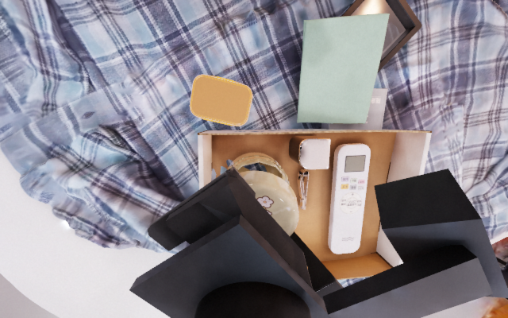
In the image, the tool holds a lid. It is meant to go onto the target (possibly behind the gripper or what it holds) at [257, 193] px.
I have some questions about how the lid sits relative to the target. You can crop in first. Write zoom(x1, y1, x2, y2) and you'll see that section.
zoom(170, 140, 320, 290)
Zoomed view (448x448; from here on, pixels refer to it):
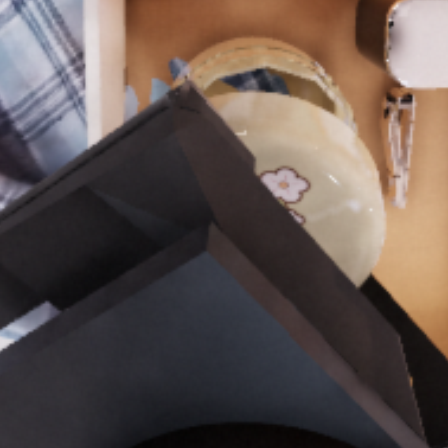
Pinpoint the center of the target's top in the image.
(262, 160)
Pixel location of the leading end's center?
(259, 194)
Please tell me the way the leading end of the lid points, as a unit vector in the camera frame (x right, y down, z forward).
[0.10, -0.45, 0.89]
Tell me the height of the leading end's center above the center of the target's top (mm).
19 mm
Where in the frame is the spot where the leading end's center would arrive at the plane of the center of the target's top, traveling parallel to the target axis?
(253, 169)
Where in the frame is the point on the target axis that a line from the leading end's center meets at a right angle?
(268, 184)
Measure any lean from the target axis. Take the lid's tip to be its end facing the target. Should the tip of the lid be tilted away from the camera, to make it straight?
Yes
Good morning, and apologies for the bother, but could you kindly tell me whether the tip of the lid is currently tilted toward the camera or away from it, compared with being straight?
Toward
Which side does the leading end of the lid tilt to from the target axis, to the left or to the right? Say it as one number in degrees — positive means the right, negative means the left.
14
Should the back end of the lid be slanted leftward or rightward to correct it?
It should be slanted rightward.
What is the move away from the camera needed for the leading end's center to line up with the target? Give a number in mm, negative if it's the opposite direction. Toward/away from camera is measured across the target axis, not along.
-3
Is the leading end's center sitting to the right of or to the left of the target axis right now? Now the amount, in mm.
Left, 4 mm
